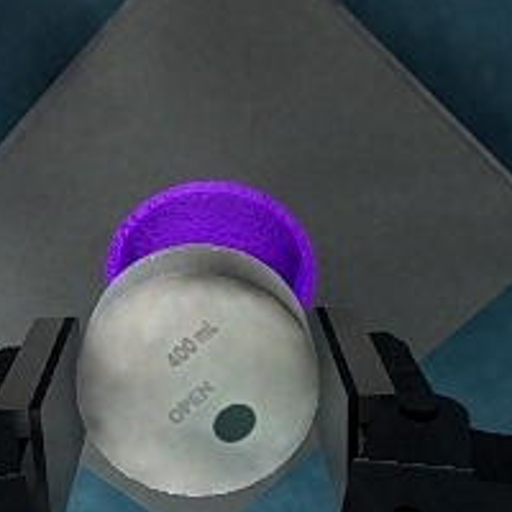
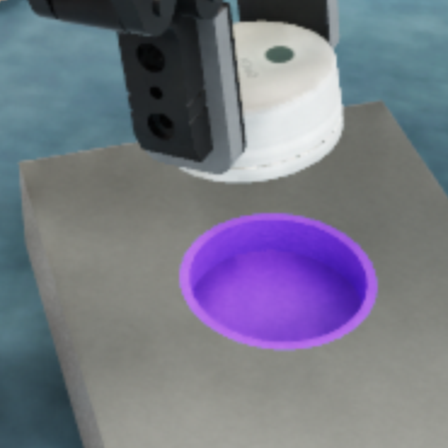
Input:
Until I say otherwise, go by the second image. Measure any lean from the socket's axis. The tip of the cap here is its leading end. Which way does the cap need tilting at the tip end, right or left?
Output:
Left
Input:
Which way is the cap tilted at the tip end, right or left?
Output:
Right
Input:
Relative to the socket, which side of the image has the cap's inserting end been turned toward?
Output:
Right
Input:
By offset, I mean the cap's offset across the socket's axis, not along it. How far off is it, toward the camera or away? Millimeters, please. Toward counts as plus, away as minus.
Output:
-1 mm
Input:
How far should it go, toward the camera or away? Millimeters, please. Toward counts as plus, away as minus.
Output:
+1 mm
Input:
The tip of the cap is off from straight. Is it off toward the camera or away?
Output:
toward
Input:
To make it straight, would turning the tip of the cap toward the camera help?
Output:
No
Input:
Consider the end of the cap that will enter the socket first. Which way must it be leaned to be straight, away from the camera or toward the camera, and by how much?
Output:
Away from the camera, 5°
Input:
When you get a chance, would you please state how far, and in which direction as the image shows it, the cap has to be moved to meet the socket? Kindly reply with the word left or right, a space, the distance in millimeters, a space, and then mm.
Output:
right 8 mm
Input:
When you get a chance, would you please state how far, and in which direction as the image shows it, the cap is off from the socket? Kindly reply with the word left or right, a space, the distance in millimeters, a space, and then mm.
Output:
left 8 mm
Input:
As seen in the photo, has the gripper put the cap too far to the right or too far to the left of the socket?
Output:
It has put it too far to the left.
